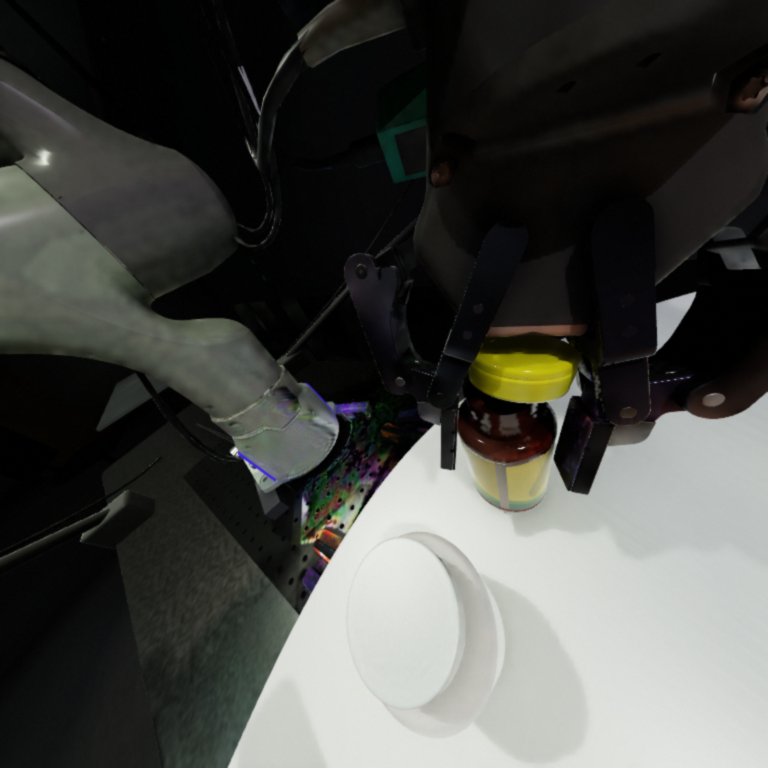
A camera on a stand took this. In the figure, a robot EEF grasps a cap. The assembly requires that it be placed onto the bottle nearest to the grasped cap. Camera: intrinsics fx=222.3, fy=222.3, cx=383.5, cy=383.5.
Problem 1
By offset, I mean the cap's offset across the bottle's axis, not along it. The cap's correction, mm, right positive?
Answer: -7 mm
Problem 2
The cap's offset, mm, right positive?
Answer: 7 mm
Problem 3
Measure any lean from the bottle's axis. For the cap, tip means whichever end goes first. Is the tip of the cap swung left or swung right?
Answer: It's swung left.
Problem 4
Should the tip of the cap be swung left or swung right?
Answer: It should be swung right.
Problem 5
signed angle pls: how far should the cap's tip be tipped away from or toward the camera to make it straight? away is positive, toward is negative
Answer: +14°
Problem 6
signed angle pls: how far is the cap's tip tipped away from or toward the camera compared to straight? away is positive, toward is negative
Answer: -14°
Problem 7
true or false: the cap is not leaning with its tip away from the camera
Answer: true
